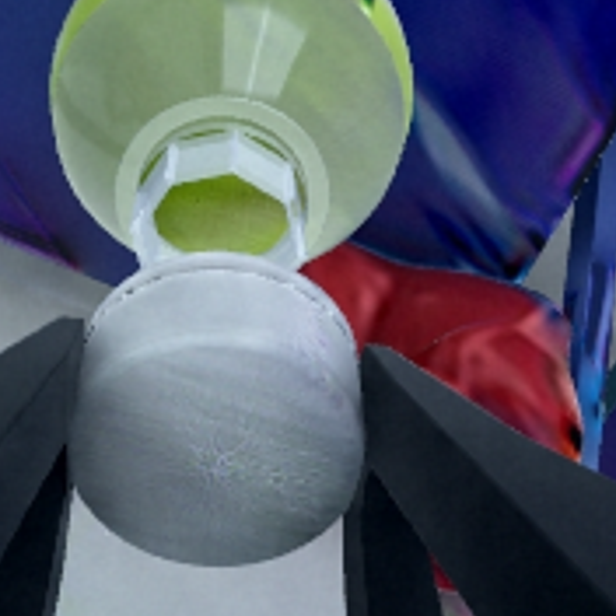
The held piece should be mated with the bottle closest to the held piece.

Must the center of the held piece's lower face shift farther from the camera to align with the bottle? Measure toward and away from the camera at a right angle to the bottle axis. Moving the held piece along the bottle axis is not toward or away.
yes
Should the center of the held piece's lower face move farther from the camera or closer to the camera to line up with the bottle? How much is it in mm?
farther, 2.1 mm
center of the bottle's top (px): (219, 244)
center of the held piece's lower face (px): (219, 373)
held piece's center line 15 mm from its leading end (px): (215, 459)
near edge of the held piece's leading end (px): (224, 251)
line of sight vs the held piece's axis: 35°
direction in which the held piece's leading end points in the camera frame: [0.00, -0.56, 0.83]
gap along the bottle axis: 34.3 mm
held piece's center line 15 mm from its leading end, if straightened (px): (216, 458)
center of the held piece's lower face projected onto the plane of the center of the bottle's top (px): (224, 230)
